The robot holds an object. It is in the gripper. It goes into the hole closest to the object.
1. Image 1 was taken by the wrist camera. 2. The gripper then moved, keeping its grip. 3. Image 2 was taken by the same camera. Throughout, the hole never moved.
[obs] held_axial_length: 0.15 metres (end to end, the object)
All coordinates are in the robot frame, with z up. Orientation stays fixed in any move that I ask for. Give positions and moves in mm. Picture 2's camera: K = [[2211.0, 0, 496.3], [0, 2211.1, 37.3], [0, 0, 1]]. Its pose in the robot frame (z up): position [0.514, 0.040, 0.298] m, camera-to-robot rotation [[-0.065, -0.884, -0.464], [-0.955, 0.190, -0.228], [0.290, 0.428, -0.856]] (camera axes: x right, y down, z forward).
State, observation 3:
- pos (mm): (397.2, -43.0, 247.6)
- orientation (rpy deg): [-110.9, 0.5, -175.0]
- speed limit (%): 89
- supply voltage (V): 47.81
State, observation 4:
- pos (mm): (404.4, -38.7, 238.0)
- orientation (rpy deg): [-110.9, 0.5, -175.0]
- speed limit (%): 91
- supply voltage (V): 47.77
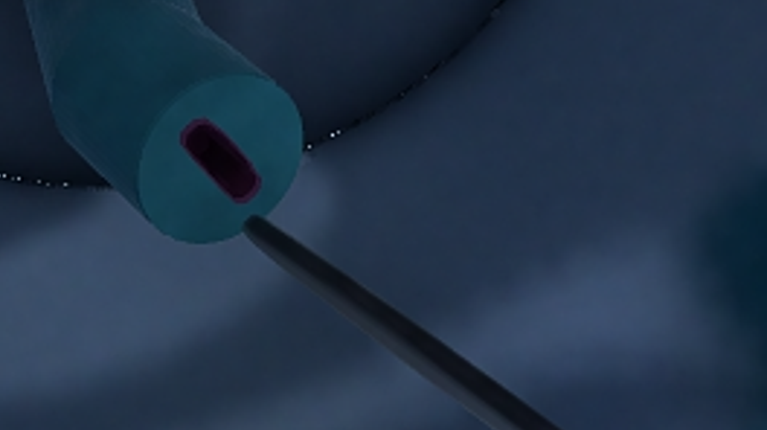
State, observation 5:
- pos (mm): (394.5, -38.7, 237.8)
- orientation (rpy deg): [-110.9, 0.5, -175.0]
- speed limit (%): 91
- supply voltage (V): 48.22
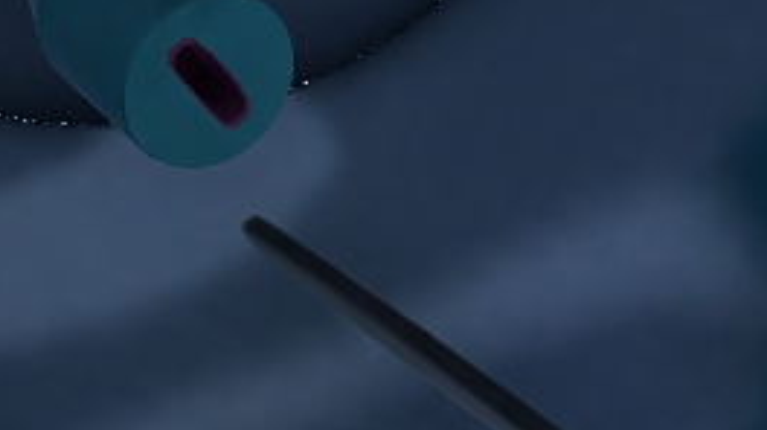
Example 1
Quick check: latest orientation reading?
[-110.9, 0.5, -175.0]
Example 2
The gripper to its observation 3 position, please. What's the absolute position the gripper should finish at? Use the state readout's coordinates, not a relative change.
(397.2, -43.0, 247.6)
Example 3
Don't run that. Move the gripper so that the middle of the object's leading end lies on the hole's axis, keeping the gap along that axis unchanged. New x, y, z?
(407.5, -40.1, 237.7)
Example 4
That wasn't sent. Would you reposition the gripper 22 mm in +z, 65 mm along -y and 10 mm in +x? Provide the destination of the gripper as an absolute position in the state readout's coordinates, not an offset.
(404.5, -103.7, 259.8)
